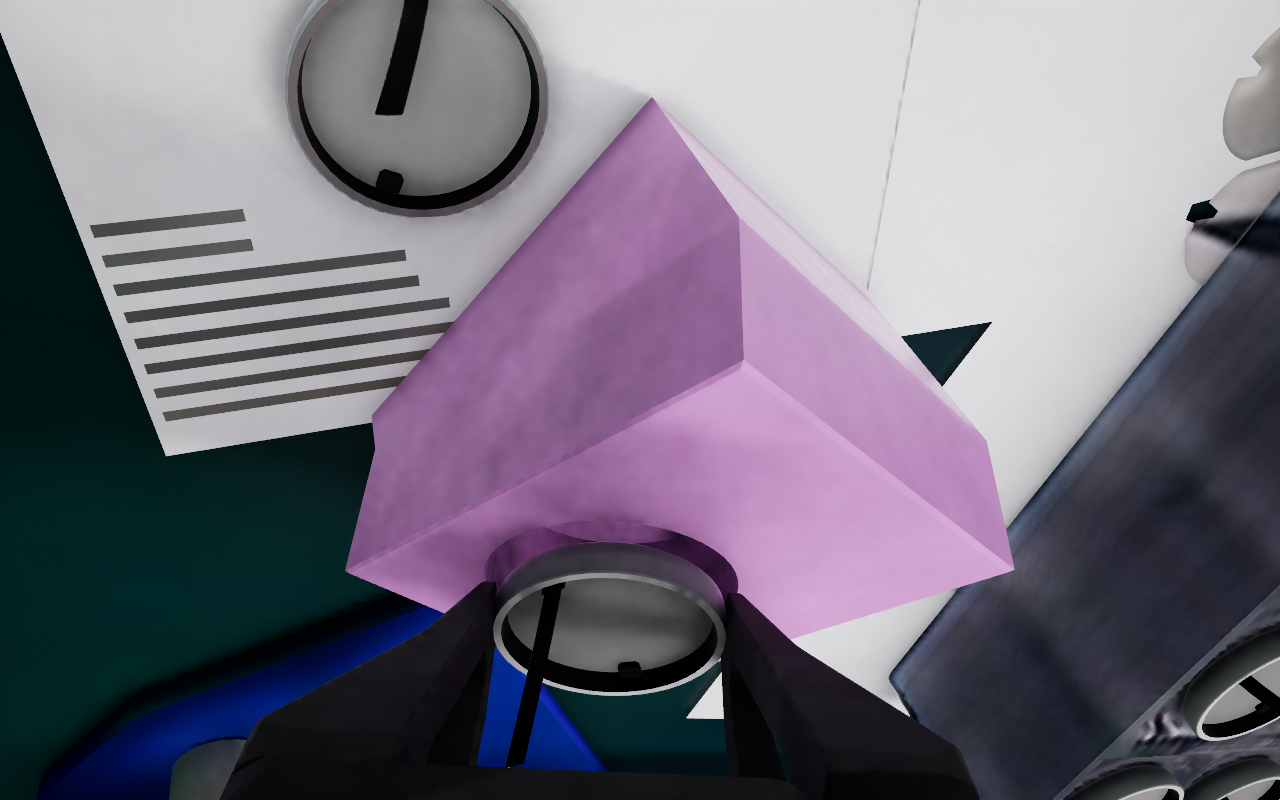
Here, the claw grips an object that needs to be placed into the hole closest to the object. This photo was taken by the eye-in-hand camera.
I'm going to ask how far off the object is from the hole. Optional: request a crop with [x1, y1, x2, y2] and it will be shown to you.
[250, 280, 770, 800]
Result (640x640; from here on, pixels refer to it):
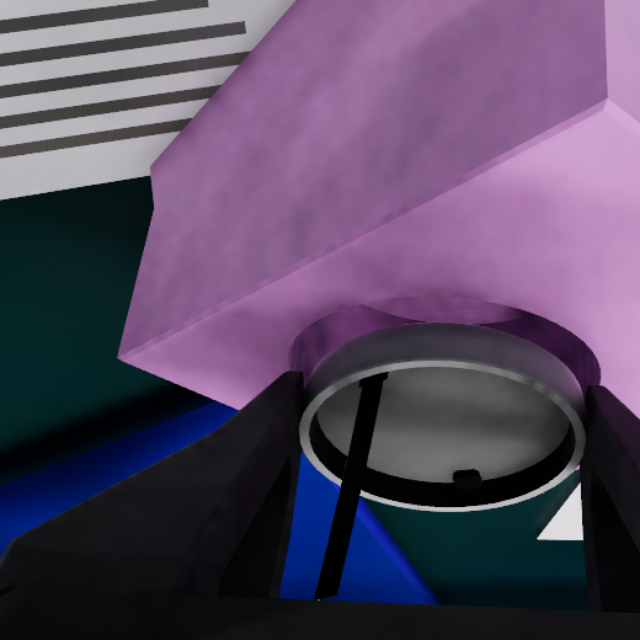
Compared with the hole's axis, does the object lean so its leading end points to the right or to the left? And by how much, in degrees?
1 deg left
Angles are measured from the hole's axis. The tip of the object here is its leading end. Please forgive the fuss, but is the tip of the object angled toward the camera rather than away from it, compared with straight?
No
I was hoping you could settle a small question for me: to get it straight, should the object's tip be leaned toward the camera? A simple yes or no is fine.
Yes
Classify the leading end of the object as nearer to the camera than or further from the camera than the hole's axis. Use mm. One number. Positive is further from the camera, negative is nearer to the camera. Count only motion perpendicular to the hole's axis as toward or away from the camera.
0.3
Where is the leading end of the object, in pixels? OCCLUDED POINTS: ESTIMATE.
(444, 395)
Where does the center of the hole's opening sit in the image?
(444, 375)
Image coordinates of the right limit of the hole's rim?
(600, 384)
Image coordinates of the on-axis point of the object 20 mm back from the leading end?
(439, 504)
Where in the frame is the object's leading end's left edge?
(309, 389)
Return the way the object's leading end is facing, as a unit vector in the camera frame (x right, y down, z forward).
[0.02, -0.71, 0.70]
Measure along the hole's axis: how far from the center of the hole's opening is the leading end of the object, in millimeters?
3.7 mm
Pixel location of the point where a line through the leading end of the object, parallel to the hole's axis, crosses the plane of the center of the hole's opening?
(445, 376)
